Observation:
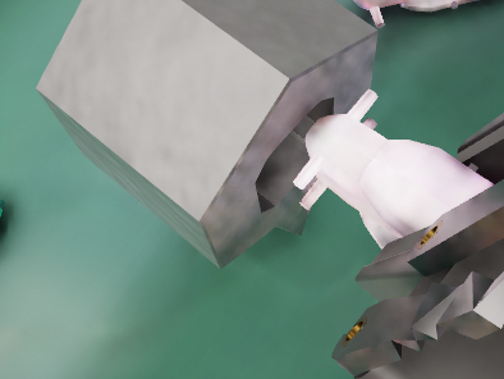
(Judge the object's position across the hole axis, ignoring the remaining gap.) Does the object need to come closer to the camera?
No.

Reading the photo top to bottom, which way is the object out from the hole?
Toward the top

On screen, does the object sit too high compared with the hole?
Yes

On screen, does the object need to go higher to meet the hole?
No
